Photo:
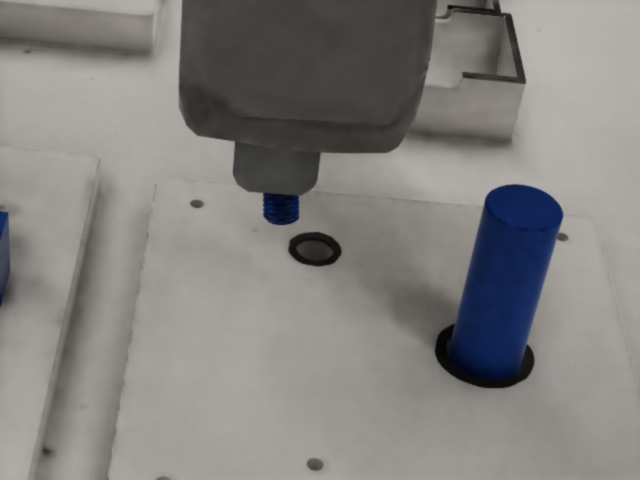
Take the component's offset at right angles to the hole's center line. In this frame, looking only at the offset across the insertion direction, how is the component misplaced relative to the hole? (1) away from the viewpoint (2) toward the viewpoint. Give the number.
2

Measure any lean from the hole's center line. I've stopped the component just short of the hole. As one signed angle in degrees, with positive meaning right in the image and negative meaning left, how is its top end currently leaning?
-7.5°

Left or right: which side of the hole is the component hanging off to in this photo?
left

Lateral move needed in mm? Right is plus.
8.8 mm

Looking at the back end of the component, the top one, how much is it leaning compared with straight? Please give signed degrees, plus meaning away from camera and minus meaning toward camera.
+7.4°
